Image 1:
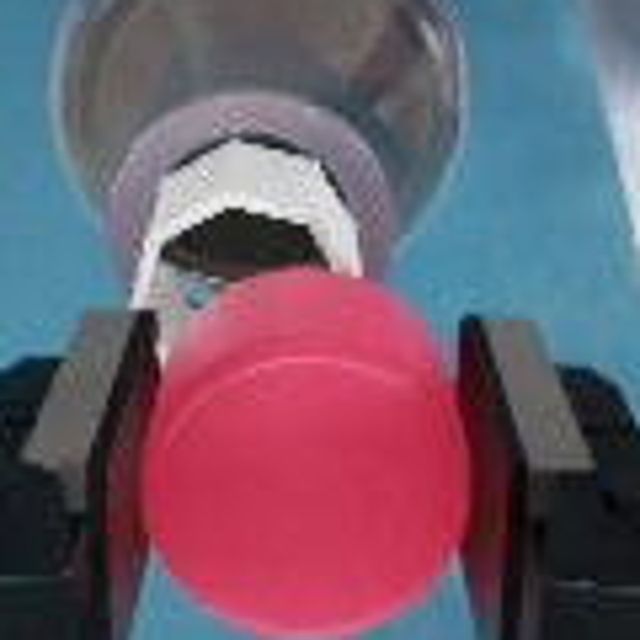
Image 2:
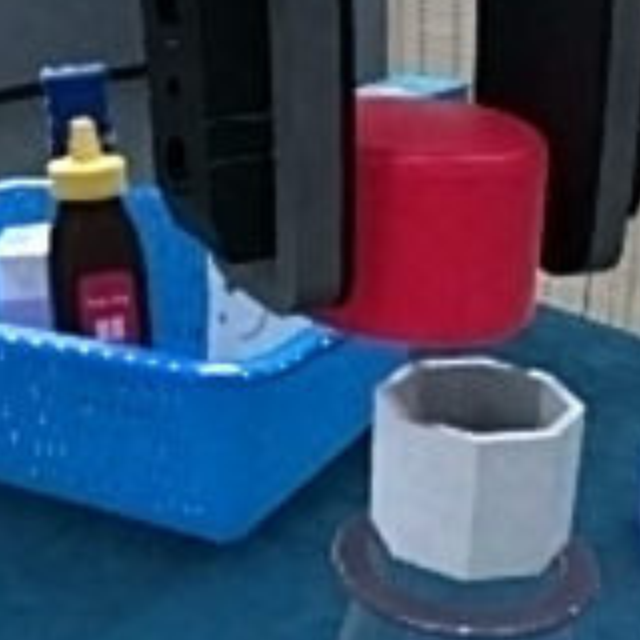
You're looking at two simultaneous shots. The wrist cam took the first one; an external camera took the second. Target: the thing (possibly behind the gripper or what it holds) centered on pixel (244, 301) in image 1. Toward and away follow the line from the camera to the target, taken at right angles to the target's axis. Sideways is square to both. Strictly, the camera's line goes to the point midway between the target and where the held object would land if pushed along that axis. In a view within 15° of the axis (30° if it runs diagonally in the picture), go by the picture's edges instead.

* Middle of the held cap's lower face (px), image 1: (306, 409)
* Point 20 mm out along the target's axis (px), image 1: (238, 385)
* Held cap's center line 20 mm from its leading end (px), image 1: (306, 497)
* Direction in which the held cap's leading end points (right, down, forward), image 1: [-0.02, -0.29, 0.96]
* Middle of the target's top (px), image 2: (479, 396)
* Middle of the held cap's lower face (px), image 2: (404, 291)
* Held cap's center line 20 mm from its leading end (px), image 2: (410, 122)
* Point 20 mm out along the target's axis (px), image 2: (487, 230)
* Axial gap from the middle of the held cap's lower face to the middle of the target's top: 12 mm
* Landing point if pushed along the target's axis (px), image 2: (402, 384)
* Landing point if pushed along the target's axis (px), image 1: (305, 360)
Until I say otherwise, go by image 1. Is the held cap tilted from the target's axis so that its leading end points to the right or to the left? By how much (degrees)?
0°
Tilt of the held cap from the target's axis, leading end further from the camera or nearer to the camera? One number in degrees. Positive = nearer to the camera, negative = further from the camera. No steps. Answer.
-4
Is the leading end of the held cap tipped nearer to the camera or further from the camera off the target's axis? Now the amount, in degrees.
Further, 4°
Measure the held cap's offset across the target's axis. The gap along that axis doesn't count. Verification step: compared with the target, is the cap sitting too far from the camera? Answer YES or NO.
YES
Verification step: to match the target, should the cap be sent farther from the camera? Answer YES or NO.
NO
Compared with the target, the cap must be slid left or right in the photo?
Left
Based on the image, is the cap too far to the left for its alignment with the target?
No
